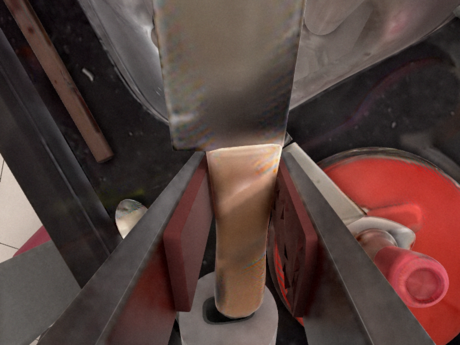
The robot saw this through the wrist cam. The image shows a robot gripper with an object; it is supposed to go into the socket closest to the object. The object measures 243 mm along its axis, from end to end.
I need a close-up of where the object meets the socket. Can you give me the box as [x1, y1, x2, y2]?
[110, 95, 360, 345]
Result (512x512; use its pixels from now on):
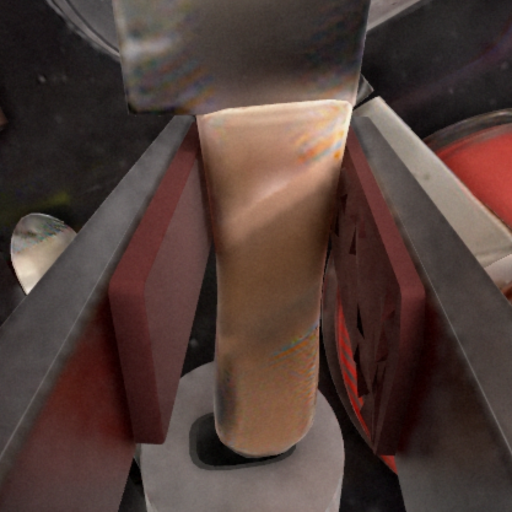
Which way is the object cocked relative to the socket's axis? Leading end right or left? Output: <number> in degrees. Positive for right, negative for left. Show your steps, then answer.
Leading end at [262, 433]
50 mm back along its center line: [264, 341]
If it were straight, that would be at [263, 298]
The difference has a component of 0.9 px left
At about 4.19 px/mm, that's 0.9 / 4.19 = 0.2 mm
Its back end leans asin(0.2 / 50) = 0° that way
So: 0
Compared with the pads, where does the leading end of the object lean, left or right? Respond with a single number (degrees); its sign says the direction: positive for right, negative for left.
-1
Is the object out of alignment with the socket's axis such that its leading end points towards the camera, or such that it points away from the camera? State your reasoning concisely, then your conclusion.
Leading end at [262, 433]
50 mm back along its center line: [264, 341]
If it were straight, that would be at [263, 298]
The difference has a component of 37.3 px towards the camera
At about 3.06 px/mm, that's 37.3 / 3.06 = 12.2 mm
Its back end leans asin(12.2 / 50) = 14° that way, so its leading end points away from the camera
So: Away
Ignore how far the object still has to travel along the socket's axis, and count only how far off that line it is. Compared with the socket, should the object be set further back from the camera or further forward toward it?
Further back
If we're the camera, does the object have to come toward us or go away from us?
away from us
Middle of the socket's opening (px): [242, 436]
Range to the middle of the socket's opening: 16.0 cm
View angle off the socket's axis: 35°
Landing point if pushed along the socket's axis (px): [262, 445]
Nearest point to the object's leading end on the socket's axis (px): [242, 423]
